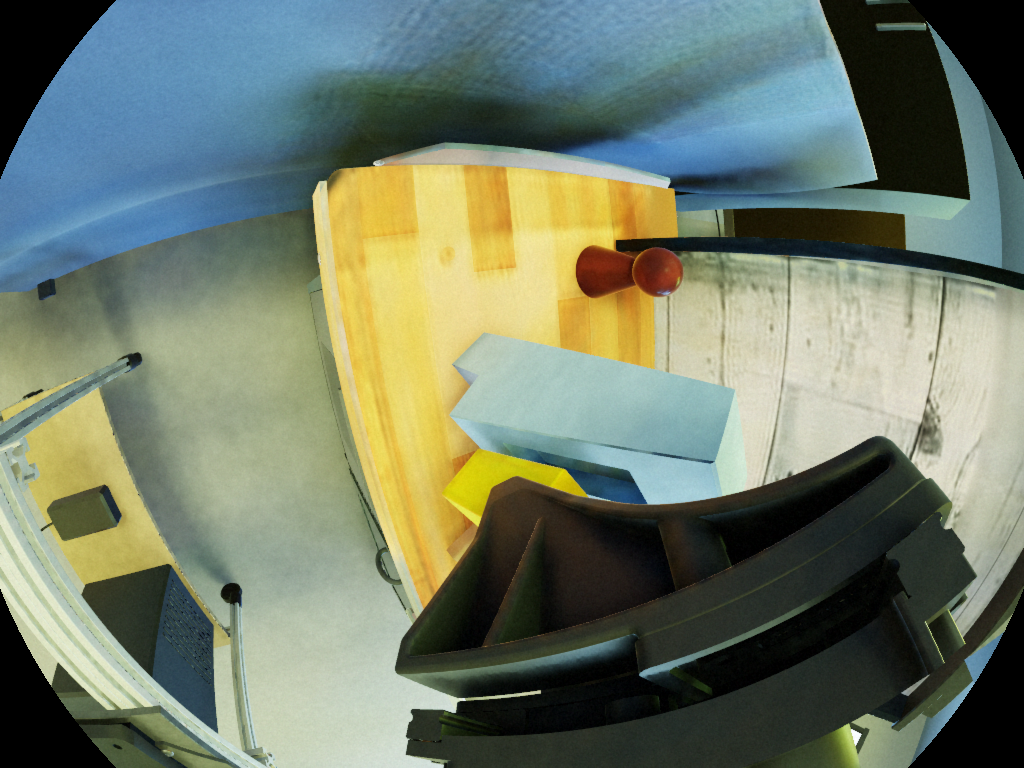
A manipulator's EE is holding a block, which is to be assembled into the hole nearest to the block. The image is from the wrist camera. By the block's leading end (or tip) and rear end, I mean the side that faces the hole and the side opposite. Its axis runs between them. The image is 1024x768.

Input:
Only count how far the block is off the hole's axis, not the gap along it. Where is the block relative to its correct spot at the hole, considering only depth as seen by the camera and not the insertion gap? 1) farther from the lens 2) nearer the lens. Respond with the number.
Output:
1
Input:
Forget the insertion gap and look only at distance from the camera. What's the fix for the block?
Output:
Move it toward the camera.
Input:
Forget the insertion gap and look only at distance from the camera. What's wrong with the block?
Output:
Too far from the camera.
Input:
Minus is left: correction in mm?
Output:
13.3 mm
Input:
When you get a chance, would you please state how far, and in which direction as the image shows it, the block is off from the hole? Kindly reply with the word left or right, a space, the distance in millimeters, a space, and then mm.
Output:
left 13.3 mm
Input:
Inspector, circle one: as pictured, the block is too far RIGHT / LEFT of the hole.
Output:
Left
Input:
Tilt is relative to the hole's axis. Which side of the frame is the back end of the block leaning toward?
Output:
Left
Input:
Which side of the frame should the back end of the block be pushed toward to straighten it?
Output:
Right
